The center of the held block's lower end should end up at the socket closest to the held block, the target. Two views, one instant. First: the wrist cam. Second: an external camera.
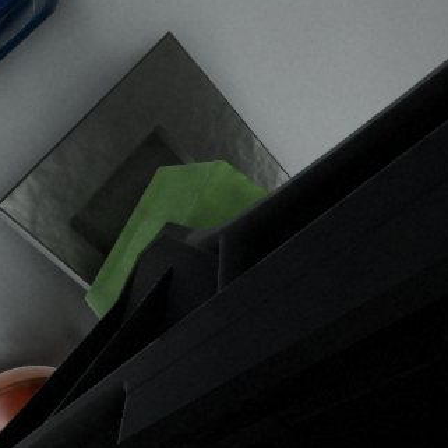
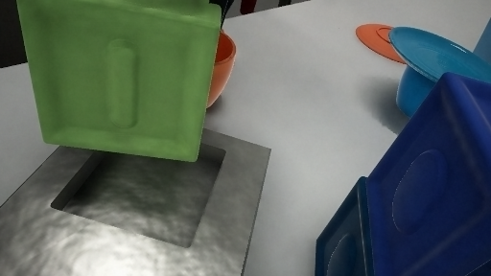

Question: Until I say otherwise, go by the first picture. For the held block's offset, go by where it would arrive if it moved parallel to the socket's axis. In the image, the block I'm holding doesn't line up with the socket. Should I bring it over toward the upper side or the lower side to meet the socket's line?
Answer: upper

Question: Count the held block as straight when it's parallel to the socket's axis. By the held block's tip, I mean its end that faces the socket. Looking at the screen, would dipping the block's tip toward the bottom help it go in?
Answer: Yes

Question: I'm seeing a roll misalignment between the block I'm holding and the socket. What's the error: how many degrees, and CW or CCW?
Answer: 13° CCW

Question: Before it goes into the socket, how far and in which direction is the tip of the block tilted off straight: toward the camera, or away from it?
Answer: 4° away from the camera
